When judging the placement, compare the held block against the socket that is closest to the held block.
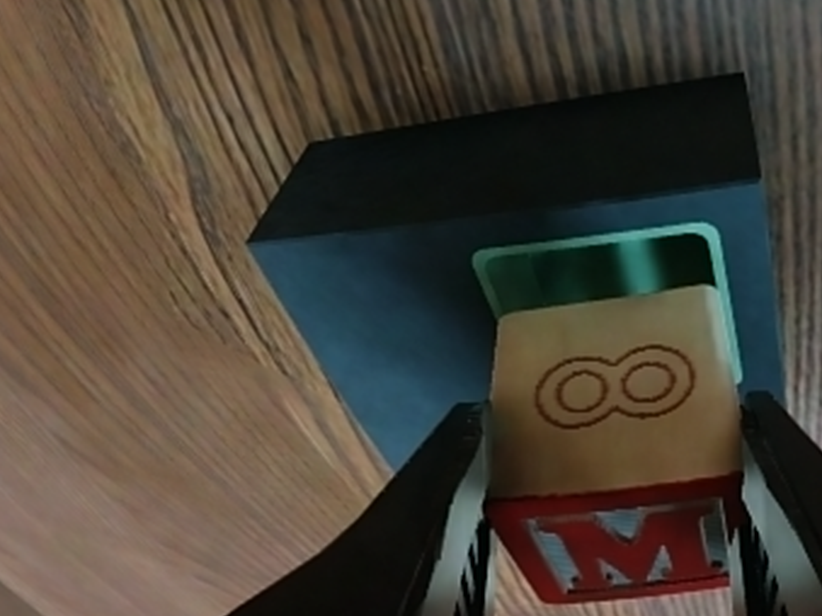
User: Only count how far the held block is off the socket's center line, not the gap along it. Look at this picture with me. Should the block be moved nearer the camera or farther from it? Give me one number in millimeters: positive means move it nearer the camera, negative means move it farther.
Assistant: +1.4 mm
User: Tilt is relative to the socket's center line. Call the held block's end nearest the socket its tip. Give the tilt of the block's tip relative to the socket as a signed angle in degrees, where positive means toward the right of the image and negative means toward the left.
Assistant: -5°
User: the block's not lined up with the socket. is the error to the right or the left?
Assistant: to the right
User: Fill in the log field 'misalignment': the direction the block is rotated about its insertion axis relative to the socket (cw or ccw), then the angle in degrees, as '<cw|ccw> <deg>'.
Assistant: cw 2
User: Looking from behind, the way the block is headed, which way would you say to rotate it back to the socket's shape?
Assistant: Counterclockwise.
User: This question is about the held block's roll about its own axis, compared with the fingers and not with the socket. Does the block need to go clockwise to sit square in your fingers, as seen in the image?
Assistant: Yes
